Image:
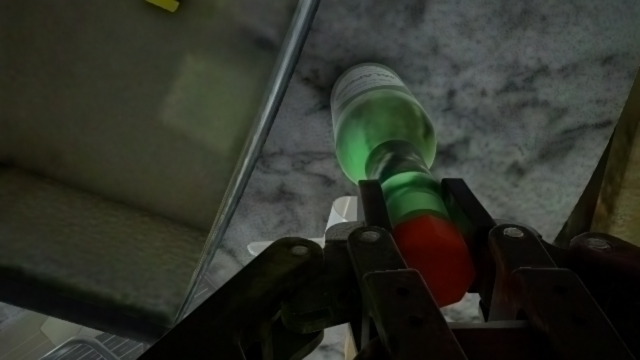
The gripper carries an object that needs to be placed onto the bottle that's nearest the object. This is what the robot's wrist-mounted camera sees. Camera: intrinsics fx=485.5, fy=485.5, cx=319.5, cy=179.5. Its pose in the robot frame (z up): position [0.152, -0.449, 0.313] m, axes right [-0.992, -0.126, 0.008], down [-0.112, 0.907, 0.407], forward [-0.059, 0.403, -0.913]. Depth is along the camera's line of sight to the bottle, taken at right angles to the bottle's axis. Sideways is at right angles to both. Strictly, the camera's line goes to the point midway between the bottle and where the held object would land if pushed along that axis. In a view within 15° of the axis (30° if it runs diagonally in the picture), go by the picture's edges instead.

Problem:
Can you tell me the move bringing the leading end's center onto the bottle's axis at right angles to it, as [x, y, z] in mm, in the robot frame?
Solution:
[-1.8, 1.7, 0.0]

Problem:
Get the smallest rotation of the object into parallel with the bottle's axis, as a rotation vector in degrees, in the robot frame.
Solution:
[0, 0, 0]

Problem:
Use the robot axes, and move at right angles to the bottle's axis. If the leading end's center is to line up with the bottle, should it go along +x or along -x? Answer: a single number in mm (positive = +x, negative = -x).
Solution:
-2

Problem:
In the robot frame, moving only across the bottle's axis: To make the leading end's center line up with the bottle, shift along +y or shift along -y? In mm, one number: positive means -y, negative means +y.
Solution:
-2

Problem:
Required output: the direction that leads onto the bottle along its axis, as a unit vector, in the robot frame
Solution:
[0.00, 0.00, -1.00]

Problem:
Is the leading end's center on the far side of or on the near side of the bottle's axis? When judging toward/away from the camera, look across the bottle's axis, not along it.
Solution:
Near side

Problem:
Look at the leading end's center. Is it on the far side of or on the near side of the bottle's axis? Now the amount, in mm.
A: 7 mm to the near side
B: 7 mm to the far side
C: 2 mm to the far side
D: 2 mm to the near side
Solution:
D

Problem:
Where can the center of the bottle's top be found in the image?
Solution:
x=421, y=239

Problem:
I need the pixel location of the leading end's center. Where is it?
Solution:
x=423, y=251

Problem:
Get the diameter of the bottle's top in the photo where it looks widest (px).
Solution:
69

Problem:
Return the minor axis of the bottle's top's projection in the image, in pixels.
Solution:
59

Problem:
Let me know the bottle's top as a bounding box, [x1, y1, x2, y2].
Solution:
[387, 208, 456, 268]

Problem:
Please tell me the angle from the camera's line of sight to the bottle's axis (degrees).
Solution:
33

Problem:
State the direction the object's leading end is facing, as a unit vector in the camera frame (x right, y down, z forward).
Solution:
[-0.01, -0.40, 0.92]

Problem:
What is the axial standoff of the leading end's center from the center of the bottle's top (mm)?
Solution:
10

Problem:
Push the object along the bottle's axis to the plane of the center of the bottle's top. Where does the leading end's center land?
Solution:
x=417, y=233

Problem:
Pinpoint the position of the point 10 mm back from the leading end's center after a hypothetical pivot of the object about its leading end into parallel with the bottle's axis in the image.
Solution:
x=431, y=270
